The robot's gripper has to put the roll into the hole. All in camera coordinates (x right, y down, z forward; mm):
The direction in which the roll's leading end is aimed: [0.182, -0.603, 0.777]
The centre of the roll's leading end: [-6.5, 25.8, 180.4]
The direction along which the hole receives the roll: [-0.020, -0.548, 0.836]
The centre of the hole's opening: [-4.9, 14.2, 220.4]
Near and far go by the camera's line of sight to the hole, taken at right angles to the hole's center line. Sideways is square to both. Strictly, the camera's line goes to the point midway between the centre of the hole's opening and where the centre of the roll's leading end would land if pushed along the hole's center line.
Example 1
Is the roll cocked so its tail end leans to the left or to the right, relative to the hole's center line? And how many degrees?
Left, 12°

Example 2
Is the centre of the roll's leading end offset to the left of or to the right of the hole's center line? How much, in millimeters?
Left, 2.6 mm

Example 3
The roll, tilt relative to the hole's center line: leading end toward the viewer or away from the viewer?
Toward

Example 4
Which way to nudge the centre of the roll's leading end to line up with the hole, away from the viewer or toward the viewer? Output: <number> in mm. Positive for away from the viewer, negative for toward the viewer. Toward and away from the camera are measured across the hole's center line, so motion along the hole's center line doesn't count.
12.2
